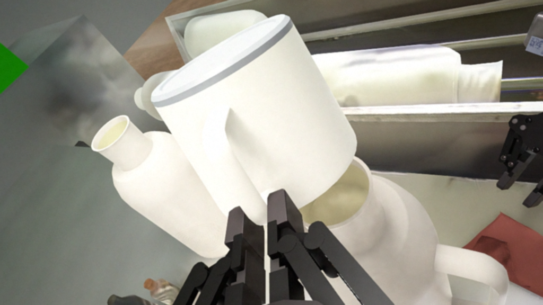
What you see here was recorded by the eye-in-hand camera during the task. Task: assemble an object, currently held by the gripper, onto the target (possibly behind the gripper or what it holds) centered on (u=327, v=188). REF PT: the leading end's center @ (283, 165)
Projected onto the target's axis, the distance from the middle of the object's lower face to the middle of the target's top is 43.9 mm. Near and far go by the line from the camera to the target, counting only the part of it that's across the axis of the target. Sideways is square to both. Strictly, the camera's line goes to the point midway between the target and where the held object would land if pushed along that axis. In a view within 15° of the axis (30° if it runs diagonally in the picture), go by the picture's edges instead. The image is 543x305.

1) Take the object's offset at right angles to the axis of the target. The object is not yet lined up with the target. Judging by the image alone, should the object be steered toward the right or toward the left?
Toward the right

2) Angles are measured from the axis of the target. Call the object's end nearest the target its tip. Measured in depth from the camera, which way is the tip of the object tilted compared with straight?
Toward the camera

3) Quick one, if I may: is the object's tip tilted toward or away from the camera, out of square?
Toward

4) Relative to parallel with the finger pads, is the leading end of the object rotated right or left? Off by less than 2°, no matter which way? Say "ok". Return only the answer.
ok

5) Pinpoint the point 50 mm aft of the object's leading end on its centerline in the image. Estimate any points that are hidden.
(241, 95)

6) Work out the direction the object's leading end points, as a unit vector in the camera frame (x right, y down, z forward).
[0.47, 0.77, 0.43]

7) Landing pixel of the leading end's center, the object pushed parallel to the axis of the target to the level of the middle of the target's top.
(309, 201)
